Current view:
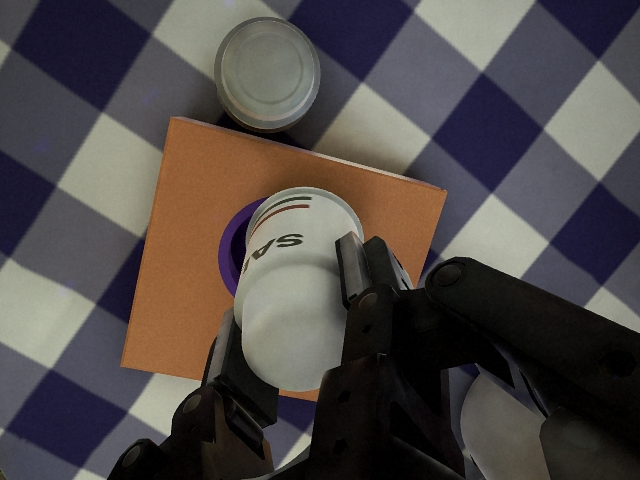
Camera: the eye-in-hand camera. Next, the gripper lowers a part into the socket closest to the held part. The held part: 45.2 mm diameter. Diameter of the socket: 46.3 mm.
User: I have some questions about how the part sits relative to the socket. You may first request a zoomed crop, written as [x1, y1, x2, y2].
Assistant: [180, 20, 540, 380]
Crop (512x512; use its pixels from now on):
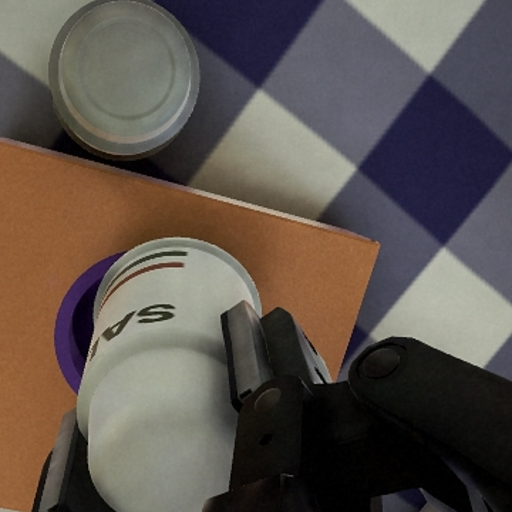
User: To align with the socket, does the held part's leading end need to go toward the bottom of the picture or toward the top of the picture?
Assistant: Down
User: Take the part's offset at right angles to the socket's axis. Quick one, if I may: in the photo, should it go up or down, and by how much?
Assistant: Down, 12.2 mm
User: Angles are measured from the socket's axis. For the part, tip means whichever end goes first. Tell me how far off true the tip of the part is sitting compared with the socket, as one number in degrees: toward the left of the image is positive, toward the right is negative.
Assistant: -6.8°
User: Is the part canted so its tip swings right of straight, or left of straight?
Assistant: Right
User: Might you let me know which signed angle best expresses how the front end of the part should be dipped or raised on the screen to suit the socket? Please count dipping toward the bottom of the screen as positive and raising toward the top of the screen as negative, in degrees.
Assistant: +9.2°
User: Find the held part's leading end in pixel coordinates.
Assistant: (177, 315)
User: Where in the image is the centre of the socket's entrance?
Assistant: (146, 338)
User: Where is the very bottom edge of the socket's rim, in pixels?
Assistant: (147, 410)
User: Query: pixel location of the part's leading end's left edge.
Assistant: (94, 314)
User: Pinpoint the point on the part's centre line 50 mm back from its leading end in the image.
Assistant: (170, 411)
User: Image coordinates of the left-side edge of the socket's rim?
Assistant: (68, 341)
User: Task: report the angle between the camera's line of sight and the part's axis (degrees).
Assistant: 23.6°
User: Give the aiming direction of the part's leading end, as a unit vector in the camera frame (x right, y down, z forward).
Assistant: [0.00, -0.40, 0.92]
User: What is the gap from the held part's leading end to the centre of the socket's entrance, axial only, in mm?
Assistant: 20.7 mm
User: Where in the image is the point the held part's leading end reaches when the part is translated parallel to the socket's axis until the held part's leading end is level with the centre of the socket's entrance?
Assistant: (171, 298)
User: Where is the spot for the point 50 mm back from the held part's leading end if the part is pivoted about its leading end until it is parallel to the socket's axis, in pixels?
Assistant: (199, 375)
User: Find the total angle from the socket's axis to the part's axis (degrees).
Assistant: 11.5°
